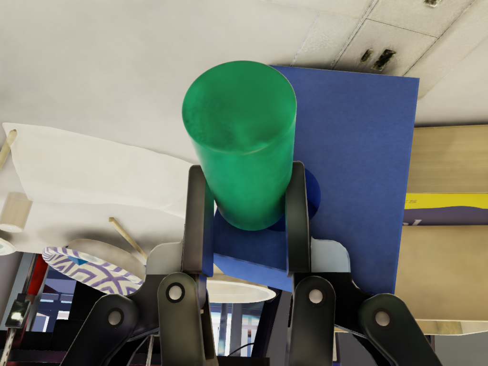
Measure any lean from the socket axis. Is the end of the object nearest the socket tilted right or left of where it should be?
left
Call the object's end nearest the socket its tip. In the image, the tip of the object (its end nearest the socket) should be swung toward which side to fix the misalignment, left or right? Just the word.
right
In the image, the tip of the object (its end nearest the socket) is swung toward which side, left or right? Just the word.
left
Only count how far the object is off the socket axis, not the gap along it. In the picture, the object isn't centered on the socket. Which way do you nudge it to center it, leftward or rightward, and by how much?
Rightward, 11 mm
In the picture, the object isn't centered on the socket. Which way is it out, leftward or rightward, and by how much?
Leftward, 11 mm
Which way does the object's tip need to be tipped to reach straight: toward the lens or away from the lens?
Toward the lens, by 2°.
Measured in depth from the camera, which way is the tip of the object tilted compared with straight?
Away from the camera
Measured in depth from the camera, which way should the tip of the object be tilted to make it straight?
Toward the camera
